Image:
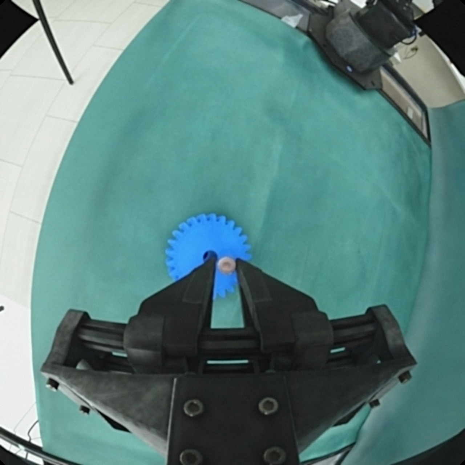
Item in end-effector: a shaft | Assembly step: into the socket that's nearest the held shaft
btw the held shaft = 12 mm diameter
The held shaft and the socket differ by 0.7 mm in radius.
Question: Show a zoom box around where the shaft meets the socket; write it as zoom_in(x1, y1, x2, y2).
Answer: zoom_in(160, 200, 260, 300)
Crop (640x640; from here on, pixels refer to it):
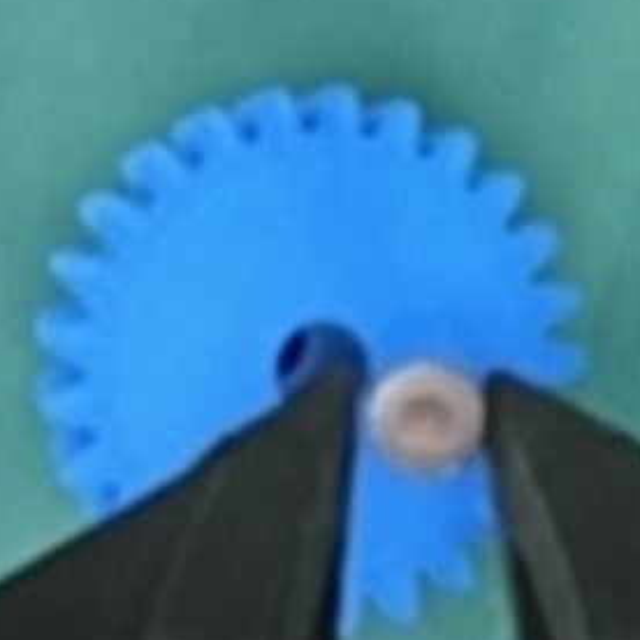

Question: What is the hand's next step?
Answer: Swing the shaft's back end 15 degrees to the right, pivoting on its leading end. Move the shaft 8.9 mm to the left and 2.8 mm toward the bottom of the picture. Then guide it straight in.
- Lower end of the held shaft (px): (415, 359)
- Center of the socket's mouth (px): (324, 369)
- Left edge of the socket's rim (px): (277, 370)
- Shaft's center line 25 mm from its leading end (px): (421, 385)
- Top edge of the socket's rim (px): (323, 321)
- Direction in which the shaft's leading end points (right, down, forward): [-0.06, -0.02, 1.00]

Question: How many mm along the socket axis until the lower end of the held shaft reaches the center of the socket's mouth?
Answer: Hard to tell when looking along the axis: about 0 to 19 mm. A side view would help.
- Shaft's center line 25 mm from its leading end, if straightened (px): (474, 380)
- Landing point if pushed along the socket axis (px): (384, 348)
